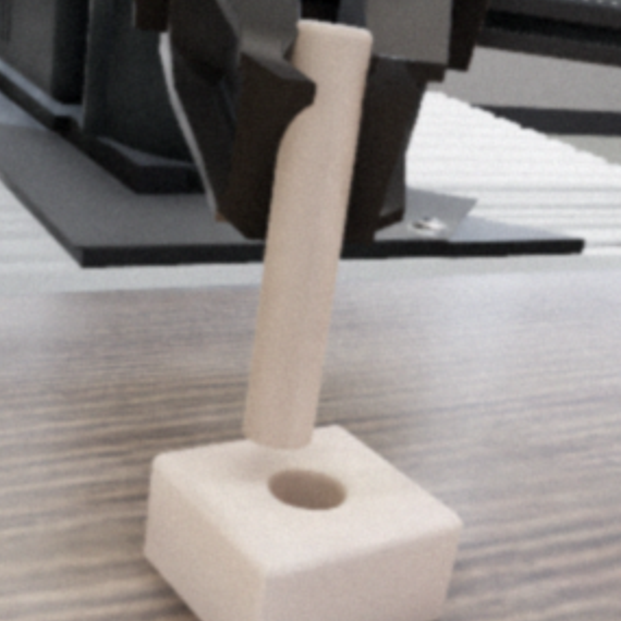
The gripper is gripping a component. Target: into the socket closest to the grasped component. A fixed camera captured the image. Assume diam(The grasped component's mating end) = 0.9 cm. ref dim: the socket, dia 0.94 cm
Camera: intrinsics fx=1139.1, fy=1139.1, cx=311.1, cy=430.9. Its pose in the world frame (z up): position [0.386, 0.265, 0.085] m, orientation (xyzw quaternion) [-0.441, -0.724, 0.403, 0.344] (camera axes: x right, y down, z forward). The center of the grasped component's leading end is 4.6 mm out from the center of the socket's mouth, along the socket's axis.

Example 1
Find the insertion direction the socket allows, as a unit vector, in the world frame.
[0.00, 0.00, -1.00]
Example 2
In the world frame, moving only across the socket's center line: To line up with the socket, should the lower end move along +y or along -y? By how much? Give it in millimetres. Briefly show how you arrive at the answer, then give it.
Move right ≈ 4.8 mm, along [-0.32, 0.95, 0.00]
Move to the far side ≈ -3.7 mm, along [-0.95, -0.32, 0.00]
y: 4.8 × 0.95 + -3.7 × -0.32 = 5.7 mm
Answer: +y, 5.7 mm
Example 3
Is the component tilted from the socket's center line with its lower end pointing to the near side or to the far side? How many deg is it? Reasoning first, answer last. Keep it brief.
If it were straight, the component would be seen about 64° from end-on
It's seen about 68° from end-on
Its upper end leans 68 - 64 = 4° to the far side, so its lower end points to the near side
Answer: Near side, 4 degrees
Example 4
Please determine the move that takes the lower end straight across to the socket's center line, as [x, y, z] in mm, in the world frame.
[2.0, 5.8, 0.0]
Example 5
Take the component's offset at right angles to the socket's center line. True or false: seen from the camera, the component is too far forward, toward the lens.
False
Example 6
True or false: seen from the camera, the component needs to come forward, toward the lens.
True
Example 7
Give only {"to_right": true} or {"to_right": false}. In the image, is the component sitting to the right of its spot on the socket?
{"to_right": false}
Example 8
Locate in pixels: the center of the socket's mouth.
(307, 486)
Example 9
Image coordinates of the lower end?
(277, 435)
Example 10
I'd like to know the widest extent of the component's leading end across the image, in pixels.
70 px
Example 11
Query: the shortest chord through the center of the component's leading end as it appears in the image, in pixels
26 px
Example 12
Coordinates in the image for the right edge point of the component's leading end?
(311, 441)
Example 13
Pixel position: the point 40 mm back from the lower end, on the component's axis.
(324, 115)
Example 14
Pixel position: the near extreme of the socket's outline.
(305, 506)
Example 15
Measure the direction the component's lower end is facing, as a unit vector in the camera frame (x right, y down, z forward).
[-0.15, 0.92, 0.36]
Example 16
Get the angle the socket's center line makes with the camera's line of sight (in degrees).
61 degrees
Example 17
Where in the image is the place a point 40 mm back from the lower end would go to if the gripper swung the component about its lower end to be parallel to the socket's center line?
(323, 119)
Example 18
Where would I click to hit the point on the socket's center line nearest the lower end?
(312, 454)
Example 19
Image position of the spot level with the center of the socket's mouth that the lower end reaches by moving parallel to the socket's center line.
(272, 467)
